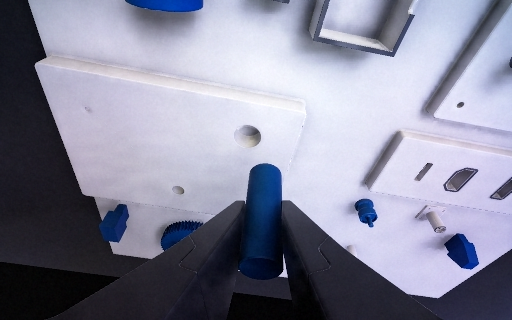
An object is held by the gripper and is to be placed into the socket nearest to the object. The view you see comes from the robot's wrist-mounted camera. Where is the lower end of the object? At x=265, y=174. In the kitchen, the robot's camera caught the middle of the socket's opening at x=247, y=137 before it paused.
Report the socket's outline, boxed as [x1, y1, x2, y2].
[233, 125, 260, 147]

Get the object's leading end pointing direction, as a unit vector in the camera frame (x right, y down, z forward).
[0.06, -0.63, 0.77]

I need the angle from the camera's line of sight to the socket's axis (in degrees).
34

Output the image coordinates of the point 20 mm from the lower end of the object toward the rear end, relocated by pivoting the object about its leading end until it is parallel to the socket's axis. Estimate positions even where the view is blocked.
x=264, y=205

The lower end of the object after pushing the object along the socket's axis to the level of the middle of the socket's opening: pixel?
x=266, y=134

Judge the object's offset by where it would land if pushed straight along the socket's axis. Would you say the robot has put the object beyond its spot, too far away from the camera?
No

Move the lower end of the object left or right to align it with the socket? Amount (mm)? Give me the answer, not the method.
11.7 mm left

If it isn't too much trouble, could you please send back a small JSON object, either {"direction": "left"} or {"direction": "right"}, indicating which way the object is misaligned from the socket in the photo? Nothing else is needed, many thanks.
{"direction": "right"}
